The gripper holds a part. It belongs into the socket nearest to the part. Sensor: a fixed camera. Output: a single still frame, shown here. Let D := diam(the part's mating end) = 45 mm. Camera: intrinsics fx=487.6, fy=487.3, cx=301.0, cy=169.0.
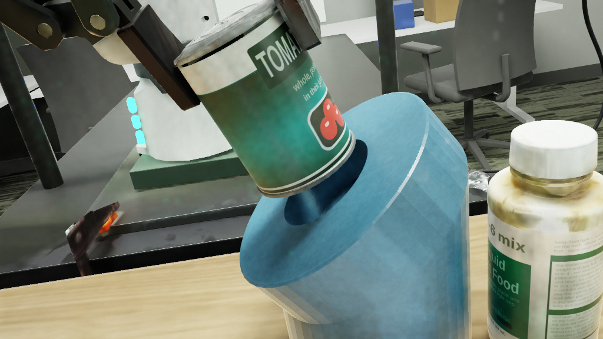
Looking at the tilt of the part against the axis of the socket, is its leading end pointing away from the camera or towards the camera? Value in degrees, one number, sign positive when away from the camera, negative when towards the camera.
4
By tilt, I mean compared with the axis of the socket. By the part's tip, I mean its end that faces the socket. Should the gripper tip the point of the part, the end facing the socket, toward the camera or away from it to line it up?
Toward the camera
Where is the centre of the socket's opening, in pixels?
[324, 180]
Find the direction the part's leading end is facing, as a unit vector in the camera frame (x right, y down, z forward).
[0.47, 0.78, 0.42]
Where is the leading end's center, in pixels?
[306, 162]
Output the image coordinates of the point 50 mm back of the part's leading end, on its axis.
[242, 56]
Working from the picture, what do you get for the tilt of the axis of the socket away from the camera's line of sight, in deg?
66°
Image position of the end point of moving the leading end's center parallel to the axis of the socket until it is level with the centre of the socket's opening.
[324, 179]
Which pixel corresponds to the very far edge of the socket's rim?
[309, 166]
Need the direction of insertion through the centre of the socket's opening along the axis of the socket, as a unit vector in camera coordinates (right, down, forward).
[0.68, 0.64, 0.36]
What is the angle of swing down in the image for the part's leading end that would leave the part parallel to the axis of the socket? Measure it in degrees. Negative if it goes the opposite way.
-14
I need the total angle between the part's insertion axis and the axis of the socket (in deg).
15°
